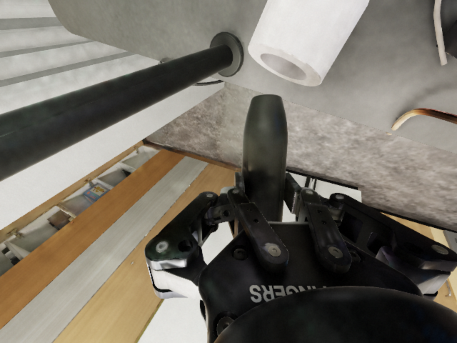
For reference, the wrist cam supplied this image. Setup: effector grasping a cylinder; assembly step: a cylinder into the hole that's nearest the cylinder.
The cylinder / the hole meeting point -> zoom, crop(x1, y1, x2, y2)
crop(130, 0, 370, 240)
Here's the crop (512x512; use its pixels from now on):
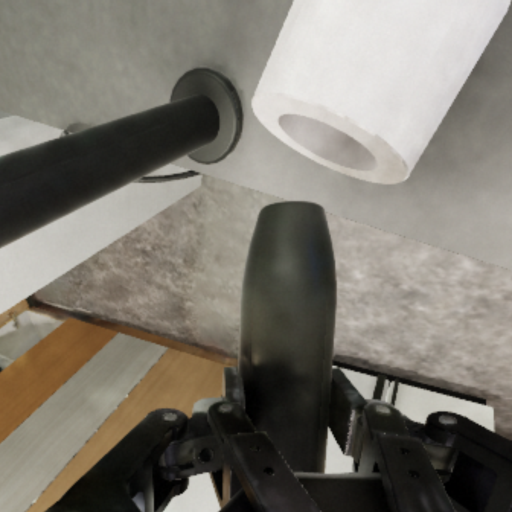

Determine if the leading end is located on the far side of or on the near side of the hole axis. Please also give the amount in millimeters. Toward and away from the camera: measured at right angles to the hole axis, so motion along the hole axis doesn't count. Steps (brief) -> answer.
Leading end at (291, 207), hole at (326, 144)
Gap along the axis ≈ 25.3 mm
Pushed straight in, it lands at (325, 140)
Its miss has a component of 3.0 px to the near side
Scale that way ≈ 0.79 px/mm
Offset = 3.0 / 0.79 = 3.8 mm
=> Near side, 3.8 mm

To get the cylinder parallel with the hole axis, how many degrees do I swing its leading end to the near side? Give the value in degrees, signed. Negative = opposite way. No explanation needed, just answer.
9

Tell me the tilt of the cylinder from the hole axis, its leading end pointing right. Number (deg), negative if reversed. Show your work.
Leading end at (291, 207)
50 mm back along its center line: (285, 334)
If it were straight, that would be at (235, 319)
The difference has a component of 50.4 px right
At about 2.32 px/mm, that's 50.4 / 2.32 = 21.7 mm
Its back end leans asin(21.7 / 50) = 26° that way, so its leading end points left
=> -26
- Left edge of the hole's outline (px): (277, 119)
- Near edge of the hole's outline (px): (335, 127)
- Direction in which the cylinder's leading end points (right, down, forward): [0.01, -0.98, -0.17]
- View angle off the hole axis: 76 degrees
